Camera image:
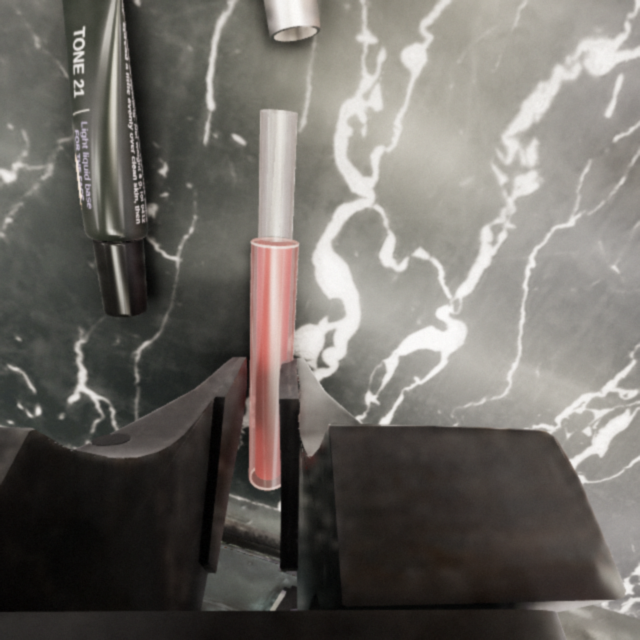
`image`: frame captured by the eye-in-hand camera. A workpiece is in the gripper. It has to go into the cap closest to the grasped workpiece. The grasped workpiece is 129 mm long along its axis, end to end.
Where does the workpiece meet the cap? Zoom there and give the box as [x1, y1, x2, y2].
[60, 20, 380, 340]
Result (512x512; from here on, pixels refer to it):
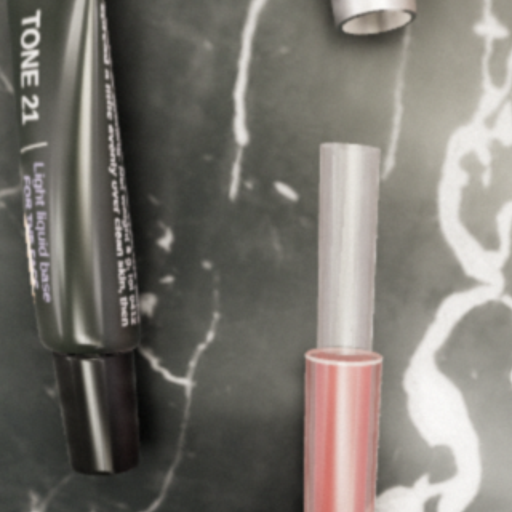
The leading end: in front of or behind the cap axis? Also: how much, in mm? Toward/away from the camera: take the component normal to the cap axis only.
in front, 2 mm
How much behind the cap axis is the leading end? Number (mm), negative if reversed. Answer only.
-2
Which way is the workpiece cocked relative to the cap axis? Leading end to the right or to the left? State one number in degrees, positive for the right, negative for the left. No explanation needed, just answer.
+12
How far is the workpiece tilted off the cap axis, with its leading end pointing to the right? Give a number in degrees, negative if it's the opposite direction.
+12
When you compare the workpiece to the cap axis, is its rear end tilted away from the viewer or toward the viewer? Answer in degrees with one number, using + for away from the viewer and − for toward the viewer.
0
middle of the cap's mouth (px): x=376, y=23
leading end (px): x=350, y=147
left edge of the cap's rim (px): x=341, y=28
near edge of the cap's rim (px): x=376, y=12
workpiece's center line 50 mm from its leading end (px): x=342, y=419
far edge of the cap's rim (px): x=377, y=32
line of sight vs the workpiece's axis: 84°
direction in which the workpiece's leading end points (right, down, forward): [0.07, -0.93, -0.35]
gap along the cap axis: 18 mm
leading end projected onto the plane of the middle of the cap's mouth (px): x=330, y=26
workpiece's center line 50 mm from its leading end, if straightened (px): x=394, y=417
